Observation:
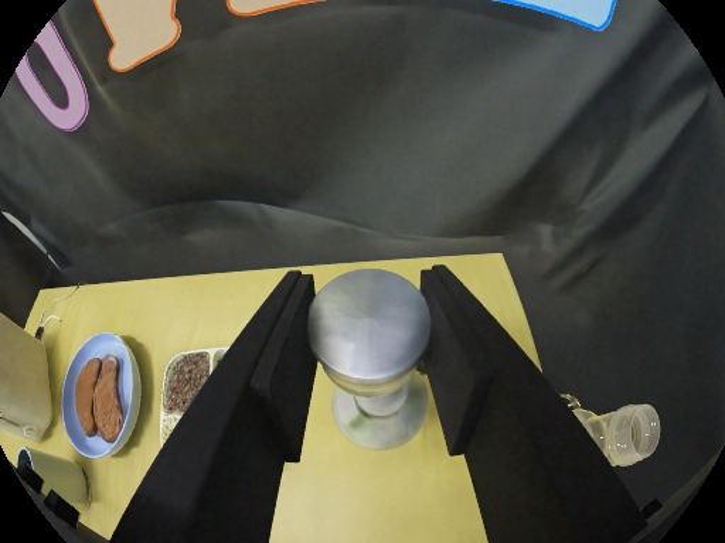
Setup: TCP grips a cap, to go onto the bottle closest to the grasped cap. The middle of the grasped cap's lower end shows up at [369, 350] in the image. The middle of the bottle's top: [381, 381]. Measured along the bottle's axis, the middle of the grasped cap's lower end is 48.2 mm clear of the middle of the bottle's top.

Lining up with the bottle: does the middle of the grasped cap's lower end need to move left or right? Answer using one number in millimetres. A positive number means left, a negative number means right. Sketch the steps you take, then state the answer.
Bottom at [369, 350], bottle at [381, 381]
Gap along the axis ≈ 48.2 mm
Pushed straight on, it lands at [372, 385]
Its miss has a component of 8.6 px left
Scale that way ≈ 2.21 px/mm
Offset = 8.6 / 2.21 = 3.9 mm
So: -3.9

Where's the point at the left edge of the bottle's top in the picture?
[351, 382]

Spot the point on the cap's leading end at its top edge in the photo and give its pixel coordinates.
[369, 307]

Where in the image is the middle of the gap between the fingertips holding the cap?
[368, 308]

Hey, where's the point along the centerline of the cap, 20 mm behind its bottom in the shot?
[369, 322]

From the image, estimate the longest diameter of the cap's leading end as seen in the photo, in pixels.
98 px

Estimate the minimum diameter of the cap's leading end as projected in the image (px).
91 px

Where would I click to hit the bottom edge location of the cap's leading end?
[370, 398]

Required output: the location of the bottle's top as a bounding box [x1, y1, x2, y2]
[351, 354, 410, 410]

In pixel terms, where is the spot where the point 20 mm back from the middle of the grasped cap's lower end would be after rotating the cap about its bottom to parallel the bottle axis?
[367, 320]
